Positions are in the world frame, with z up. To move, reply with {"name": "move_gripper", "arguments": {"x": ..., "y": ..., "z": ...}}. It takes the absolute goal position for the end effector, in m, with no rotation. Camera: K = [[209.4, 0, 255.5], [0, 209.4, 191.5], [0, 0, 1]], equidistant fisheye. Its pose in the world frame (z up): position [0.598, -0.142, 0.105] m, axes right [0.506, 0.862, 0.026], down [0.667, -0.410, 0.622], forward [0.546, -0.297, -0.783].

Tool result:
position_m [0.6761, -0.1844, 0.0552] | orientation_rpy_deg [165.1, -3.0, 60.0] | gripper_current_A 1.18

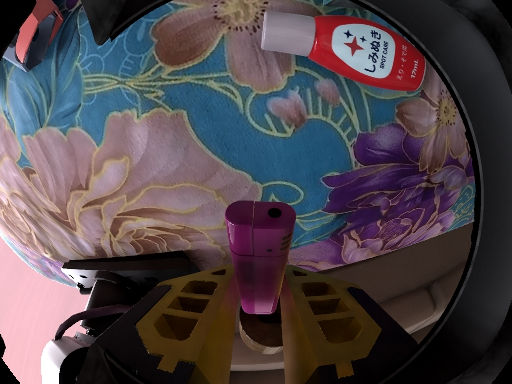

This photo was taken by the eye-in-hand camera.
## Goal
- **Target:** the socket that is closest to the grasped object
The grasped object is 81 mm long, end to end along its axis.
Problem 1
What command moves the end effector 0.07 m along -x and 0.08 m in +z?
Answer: {"name": "move_gripper", "arguments": {"x": 0.6061, "y": -0.1844, "z": 0.1352}}
